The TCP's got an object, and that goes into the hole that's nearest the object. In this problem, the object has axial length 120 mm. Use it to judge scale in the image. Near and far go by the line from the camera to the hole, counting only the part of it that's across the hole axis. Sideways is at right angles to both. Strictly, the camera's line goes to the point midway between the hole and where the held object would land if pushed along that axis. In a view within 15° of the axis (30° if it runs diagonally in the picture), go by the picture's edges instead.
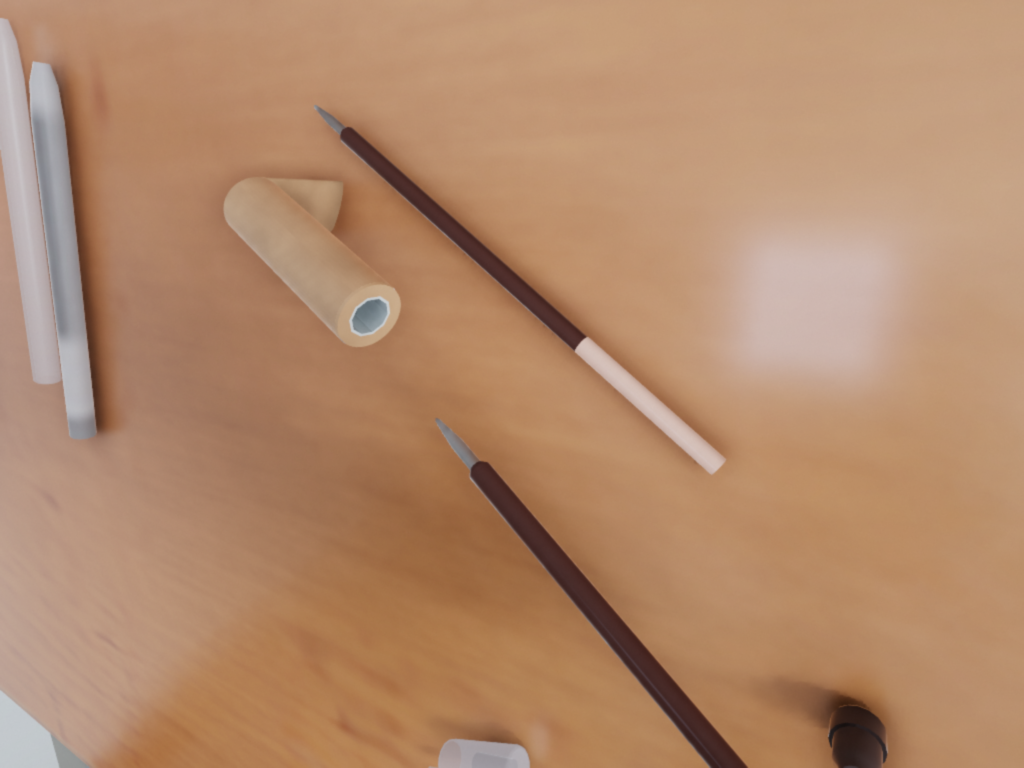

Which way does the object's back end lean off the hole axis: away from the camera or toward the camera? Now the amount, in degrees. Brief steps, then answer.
If it were straight, the object would be seen about 58° from end-on
It's seen about 67° from end-on
Its back end leans 67 - 58 = 9° away from the camera, so its leading end points toward the camera
=> Away, 9°
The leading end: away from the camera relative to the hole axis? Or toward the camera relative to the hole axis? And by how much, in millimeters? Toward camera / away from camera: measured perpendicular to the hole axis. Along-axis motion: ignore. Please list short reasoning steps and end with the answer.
Leading end at [435, 418], hole at [370, 316]
Gap along the axis ≈ 20.6 mm
Pushed straight in, it lands at [368, 351]
Its miss has a component of 23.7 px away from the camera
Scale that way ≈ 3.75 px/mm
Offset = 23.7 / 3.75 = 6.3 mm
=> Away, 6.3 mm
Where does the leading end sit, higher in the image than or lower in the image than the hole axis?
Lower
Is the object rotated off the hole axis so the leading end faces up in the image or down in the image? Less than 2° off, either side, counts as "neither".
Up
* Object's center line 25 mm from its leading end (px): [531, 532]
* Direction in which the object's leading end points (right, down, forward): [-0.64, -0.69, 0.35]
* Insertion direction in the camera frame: [-0.66, -0.58, 0.48]
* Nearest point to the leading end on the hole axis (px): [440, 383]
